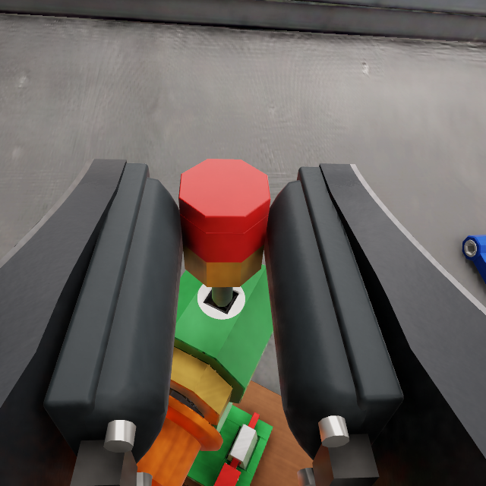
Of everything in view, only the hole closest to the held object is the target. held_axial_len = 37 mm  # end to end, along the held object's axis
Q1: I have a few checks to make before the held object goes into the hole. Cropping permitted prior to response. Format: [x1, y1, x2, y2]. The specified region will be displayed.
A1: [160, 210, 340, 390]
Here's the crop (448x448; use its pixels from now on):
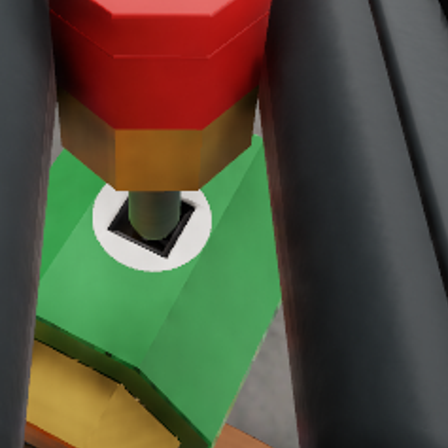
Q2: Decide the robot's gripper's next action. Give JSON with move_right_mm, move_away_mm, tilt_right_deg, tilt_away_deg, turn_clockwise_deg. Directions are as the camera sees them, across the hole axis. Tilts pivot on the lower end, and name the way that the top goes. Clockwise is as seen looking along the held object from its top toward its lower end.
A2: {"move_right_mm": -0.3, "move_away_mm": 5.5, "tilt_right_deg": 4, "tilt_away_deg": -4, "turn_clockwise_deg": 0}
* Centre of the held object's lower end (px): (154, 226)
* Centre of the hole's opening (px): (152, 217)
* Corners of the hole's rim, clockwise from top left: (140, 181), (193, 207), (165, 254), (110, 227)
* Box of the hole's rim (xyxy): [110, 181, 193, 254]
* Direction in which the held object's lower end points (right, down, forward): [-0.05, 0.67, 0.74]
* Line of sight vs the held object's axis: 33.6°
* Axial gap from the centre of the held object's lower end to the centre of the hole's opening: 7.7 mm
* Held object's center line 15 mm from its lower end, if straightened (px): (166, 141)
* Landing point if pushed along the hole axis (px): (148, 262)
